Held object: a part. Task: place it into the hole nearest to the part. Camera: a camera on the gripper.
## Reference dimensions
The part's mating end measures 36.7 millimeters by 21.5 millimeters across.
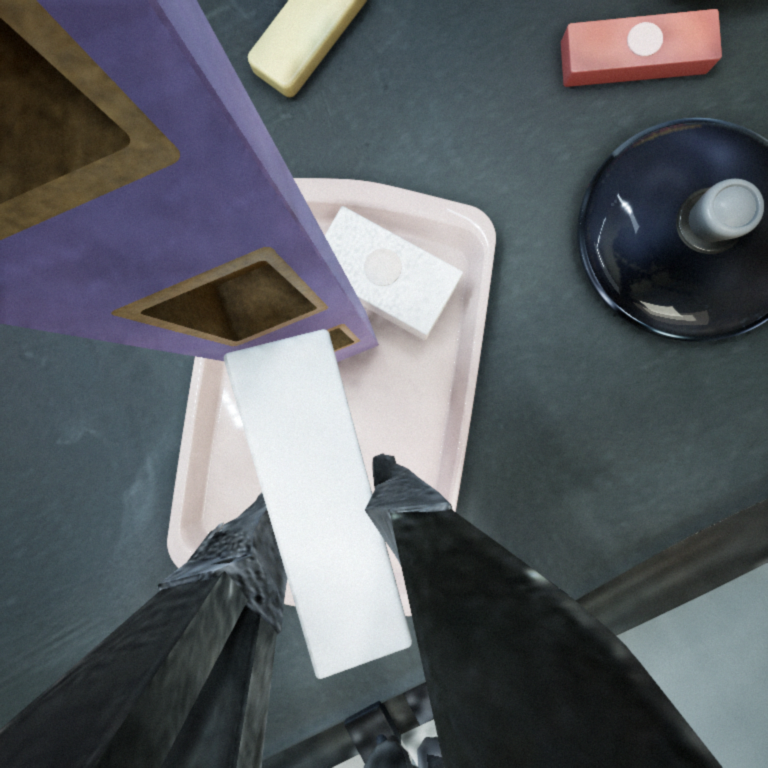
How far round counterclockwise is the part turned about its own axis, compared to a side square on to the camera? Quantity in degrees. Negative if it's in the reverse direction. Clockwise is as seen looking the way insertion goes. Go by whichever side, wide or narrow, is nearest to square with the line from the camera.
5
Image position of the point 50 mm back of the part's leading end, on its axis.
[338, 537]
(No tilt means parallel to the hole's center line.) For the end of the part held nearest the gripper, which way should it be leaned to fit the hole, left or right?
right
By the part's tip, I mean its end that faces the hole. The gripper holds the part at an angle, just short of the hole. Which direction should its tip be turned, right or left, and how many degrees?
Left, 5 degrees
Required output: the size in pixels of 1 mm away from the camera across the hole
1.5
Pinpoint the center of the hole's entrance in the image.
[247, 310]
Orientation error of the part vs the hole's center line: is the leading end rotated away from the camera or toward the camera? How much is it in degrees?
Toward, 8°
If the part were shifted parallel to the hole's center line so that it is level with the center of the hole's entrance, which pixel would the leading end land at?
[272, 312]
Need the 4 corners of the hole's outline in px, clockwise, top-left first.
[136, 312], [264, 259], [318, 308], [236, 341]
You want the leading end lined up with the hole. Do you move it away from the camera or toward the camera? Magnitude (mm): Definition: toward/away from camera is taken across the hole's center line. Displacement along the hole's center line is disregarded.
Toward, 7.2 mm
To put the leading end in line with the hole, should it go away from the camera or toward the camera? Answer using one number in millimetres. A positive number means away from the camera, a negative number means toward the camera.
-7.2
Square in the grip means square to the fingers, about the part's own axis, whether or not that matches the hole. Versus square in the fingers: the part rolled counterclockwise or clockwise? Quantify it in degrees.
Clockwise, 9°
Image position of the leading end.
[285, 345]
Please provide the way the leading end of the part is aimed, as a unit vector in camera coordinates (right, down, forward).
[-0.25, -0.96, -0.07]
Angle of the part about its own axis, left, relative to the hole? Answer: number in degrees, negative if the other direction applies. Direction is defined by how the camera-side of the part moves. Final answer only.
-10
